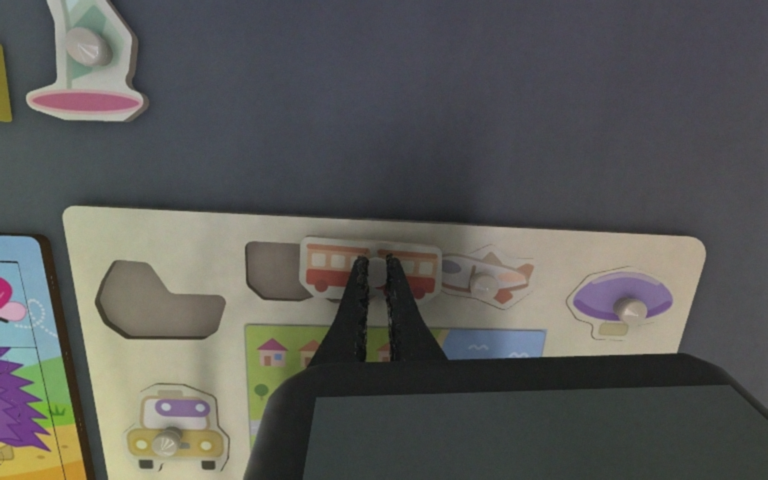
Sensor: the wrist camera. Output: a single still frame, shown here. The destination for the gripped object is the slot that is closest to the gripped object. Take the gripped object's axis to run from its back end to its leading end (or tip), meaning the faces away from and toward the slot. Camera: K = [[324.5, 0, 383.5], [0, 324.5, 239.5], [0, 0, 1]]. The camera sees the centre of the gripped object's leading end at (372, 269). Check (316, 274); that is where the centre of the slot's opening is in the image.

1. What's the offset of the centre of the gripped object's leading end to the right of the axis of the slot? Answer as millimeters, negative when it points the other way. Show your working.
Leading end at (372, 269), slot at (316, 274)
Gap along the axis ≈ 1.8 mm
Pushed straight in, it lands at (372, 268)
Its miss has a component of 53.1 px right
Scale that way ≈ 2.23 px/mm
Offset = 53.1 / 2.23 = 23.8 mm
Final answer: 23.8

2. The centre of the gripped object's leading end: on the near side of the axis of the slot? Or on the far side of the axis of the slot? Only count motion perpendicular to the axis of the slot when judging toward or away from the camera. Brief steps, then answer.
Leading end at (372, 269), slot at (316, 274)
Gap along the axis ≈ 1.8 mm
Pushed straight in, it lands at (372, 268)
Its miss has a component of 16.0 px to the near side
Scale that way ≈ 2.11 px/mm
Offset = 16.0 / 2.11 = 7.6 mm
Final answer: Near side

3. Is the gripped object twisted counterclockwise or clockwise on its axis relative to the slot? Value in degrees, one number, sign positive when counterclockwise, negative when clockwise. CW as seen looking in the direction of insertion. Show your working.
Across its leading end, its midline runs from (301, 264) to (441, 274)
Matched to the slot, that would run from (301, 265) to (441, 273)
So it's rolled about 1° clockwise
Final answer: -1

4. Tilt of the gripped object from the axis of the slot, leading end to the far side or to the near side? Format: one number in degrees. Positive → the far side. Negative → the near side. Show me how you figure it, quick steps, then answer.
Leading end at (372, 269)
10 mm back along its center line: (372, 277)
If it were straight, that would be at (372, 277)
The difference has a component of 0.3 px to the near side
At about 2.28 px/mm, that's 0.3 / 2.28 = 0.1 mm
Its back end leans asin(0.1 / 10) = 1° that way, so its leading end points to the far side
Final answer: 1

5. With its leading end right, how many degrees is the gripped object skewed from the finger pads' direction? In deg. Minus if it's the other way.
-1
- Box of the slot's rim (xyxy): [245, 240, 386, 304]
